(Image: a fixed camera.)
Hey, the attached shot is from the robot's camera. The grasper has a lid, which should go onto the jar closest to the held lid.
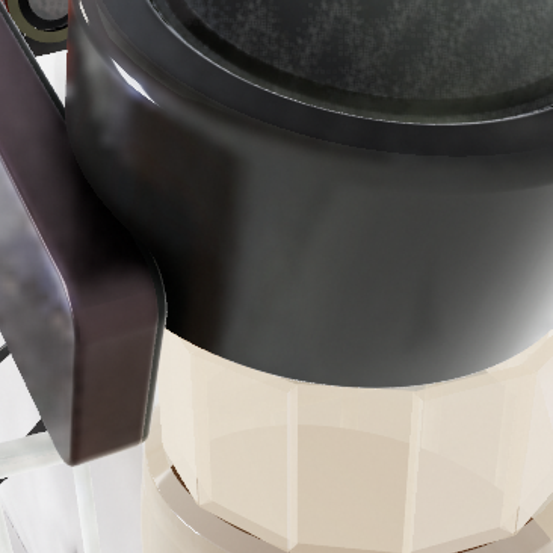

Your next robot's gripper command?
Tilt the lid's top 11.3° left and 16.5° away from the camera, pivoting on its bottom. Shift the lid 3 mm right and 3 mm away from the camera. Then push it straight on.
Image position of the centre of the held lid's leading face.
(320, 184)
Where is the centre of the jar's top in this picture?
(358, 280)
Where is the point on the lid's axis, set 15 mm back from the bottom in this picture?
(361, 33)
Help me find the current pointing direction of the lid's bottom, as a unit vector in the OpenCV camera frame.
[-0.03, 0.67, 0.75]
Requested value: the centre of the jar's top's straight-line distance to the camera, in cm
10.2 cm
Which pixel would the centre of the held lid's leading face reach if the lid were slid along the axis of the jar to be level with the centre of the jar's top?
(319, 295)
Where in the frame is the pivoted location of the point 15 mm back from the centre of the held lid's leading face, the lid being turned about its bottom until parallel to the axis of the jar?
(322, 8)
